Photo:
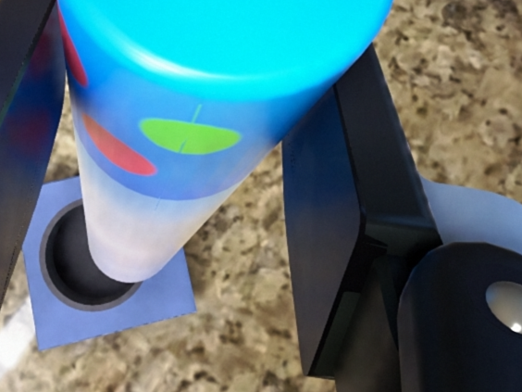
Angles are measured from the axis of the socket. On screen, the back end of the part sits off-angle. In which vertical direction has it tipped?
Up
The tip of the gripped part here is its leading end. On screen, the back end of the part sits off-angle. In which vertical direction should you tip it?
Down
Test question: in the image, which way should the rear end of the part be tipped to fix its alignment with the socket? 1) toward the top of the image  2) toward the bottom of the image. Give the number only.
2
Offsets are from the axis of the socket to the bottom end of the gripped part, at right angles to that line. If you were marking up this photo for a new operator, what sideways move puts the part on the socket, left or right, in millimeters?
Left, 15 mm
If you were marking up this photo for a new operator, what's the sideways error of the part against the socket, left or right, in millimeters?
Right, 15 mm
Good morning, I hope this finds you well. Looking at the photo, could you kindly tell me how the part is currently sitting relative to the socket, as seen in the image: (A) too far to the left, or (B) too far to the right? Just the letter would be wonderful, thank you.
B
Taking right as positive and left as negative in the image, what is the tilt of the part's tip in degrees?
-2°
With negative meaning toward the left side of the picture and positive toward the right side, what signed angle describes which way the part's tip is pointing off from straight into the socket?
-2°
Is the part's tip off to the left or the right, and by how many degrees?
The left, 2°
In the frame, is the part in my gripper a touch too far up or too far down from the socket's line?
up
